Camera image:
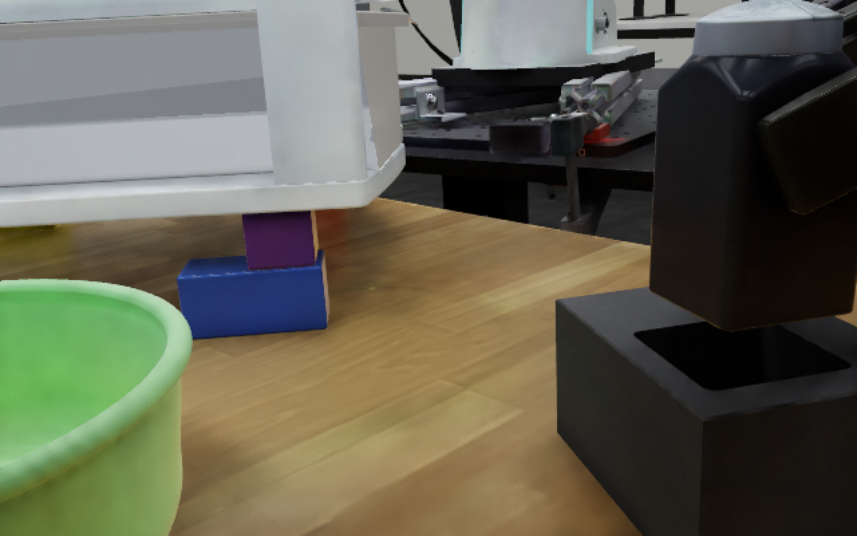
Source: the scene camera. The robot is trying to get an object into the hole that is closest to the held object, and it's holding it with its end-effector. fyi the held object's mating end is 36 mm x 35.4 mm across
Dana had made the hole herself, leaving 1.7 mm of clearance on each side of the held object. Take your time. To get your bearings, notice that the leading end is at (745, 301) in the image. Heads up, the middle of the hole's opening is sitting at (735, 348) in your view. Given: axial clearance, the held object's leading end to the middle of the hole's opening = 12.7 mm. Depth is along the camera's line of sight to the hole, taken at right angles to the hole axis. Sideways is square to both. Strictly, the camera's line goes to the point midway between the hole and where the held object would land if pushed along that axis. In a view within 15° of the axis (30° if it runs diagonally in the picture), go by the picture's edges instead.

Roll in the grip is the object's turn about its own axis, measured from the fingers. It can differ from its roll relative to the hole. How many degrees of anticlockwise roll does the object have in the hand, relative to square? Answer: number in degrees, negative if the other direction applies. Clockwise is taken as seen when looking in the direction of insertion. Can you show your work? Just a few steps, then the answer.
Across its leading end, its midline runs from (682, 310) to (806, 292)
Square in the fingers, that would run from (675, 305) to (815, 297)
So it's rolled about 13° anticlockwise
Answer: 13
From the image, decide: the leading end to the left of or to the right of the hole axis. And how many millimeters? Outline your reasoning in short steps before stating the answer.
Leading end at (745, 301), hole at (735, 348)
Gap along the axis ≈ 12.7 mm
Pushed straight in, it lands at (743, 349)
Its miss has a component of 7.2 px to the right
Scale that way ≈ 4.25 px/mm
Offset = 7.2 / 4.25 = 1.7 mm
Answer: 1.7 mm right
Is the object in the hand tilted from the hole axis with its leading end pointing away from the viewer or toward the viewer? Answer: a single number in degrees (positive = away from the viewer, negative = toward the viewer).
-1
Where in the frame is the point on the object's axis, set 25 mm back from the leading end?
(752, 201)
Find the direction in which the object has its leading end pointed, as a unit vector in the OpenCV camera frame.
[0.04, 0.96, 0.27]
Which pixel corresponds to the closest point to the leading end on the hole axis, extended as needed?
(738, 300)
